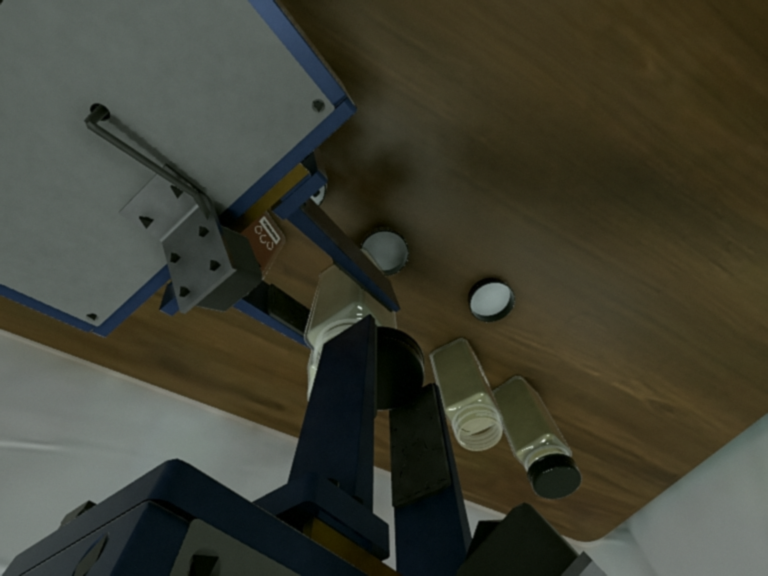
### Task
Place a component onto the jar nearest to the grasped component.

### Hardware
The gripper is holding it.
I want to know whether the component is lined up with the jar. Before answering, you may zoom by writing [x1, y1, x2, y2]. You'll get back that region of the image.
[240, 270, 470, 500]
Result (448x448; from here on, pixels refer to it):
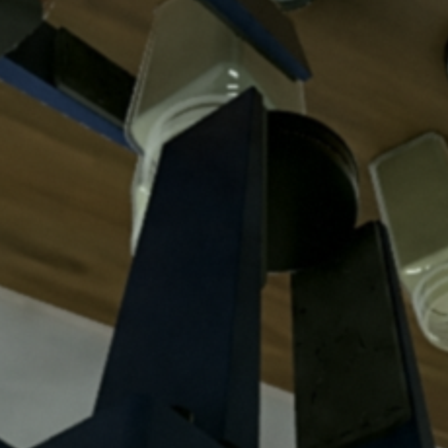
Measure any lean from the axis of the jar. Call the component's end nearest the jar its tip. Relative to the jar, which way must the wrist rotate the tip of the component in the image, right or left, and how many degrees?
Left, 3 degrees
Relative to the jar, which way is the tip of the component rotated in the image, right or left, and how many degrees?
Right, 3 degrees
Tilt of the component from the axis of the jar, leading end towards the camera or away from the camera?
towards
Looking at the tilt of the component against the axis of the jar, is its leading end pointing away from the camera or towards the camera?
towards
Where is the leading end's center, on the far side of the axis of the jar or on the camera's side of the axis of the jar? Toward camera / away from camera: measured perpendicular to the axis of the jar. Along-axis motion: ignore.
camera's side
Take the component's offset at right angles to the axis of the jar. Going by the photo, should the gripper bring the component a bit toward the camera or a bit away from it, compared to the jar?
A bit away from the camera, 6.7 mm.
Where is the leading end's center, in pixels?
[273, 177]
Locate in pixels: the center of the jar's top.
[215, 186]
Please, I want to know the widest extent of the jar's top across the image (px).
142 px
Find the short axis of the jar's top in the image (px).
115 px
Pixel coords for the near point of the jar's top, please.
[214, 126]
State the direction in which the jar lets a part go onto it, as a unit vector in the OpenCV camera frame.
[-0.03, -0.43, 0.90]
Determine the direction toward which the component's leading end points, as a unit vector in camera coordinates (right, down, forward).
[0.02, -0.51, 0.86]
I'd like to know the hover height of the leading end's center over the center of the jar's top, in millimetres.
5.0 mm
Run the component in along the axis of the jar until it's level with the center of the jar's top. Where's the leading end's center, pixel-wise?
[272, 165]
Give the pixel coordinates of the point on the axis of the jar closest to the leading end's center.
[214, 199]
